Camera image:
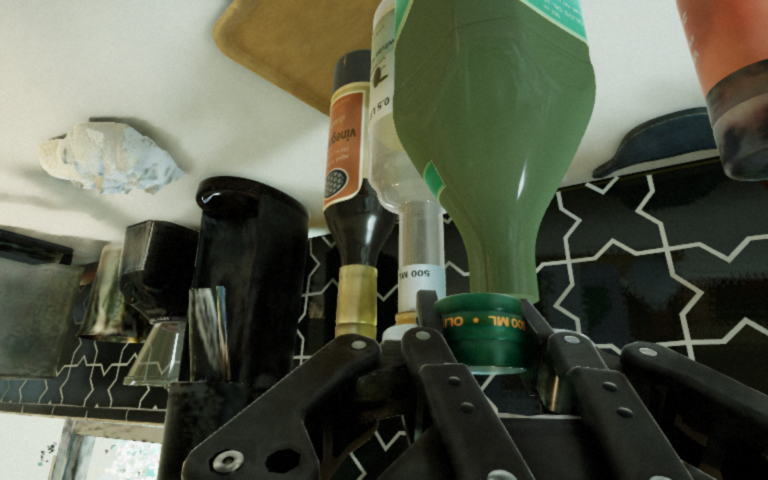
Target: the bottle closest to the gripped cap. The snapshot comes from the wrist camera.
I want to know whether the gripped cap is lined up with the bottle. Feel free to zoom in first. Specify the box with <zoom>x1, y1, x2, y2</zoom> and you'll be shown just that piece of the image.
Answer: <zoom>340, 190, 560, 410</zoom>
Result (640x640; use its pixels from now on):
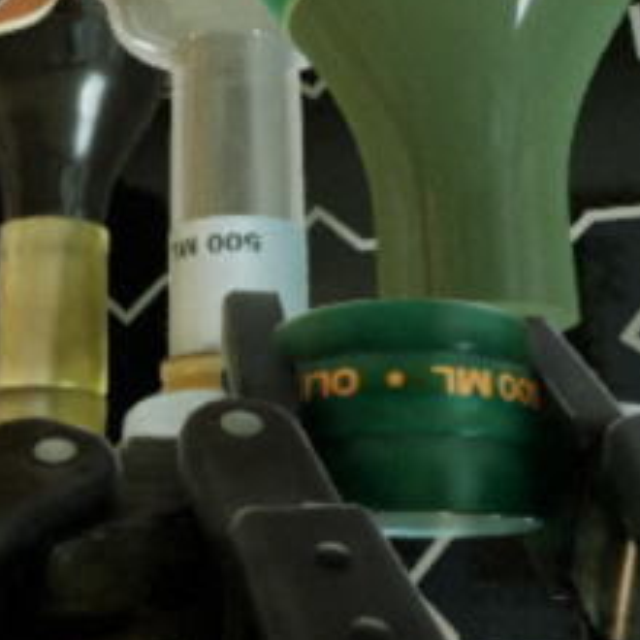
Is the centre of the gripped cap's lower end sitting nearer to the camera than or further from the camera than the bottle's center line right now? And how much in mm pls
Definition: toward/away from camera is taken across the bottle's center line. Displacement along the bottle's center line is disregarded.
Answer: 13.2 mm nearer
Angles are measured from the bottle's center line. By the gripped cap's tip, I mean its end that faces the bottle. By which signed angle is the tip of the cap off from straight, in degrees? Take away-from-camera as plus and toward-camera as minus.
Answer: +1.6°
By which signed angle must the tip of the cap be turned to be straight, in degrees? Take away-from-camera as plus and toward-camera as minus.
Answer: -1.6°
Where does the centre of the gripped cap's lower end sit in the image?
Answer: (399, 328)
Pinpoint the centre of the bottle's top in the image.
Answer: (478, 324)
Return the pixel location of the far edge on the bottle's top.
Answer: (477, 343)
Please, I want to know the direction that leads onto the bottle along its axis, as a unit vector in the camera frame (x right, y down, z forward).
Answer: [0.02, -0.94, 0.35]
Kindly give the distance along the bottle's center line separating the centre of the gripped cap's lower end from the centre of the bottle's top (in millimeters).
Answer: 3.1
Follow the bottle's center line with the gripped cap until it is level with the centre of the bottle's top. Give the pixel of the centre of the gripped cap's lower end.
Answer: (397, 303)
